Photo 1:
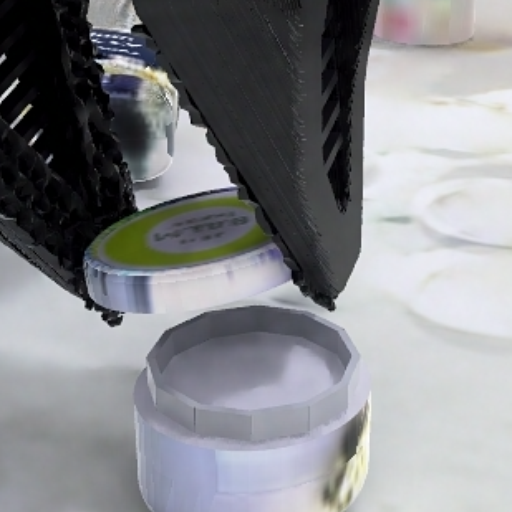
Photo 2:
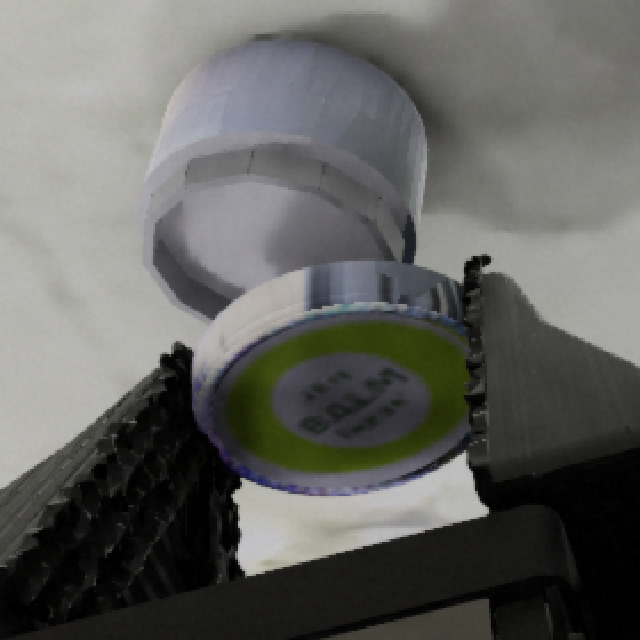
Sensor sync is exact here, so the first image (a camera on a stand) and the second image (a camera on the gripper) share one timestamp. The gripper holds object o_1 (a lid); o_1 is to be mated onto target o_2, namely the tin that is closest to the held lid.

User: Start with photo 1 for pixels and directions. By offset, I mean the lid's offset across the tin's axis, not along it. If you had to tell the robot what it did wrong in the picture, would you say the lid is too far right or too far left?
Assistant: I'd say it's too far left.

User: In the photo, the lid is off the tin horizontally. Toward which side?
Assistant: The left side

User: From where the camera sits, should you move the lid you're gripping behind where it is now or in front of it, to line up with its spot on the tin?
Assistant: In front

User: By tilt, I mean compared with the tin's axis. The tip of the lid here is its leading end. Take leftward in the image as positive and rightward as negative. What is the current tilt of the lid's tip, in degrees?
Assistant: -10°

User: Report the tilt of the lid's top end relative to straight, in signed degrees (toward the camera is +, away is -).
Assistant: -6°

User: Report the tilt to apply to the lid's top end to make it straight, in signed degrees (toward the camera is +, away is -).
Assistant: +6°
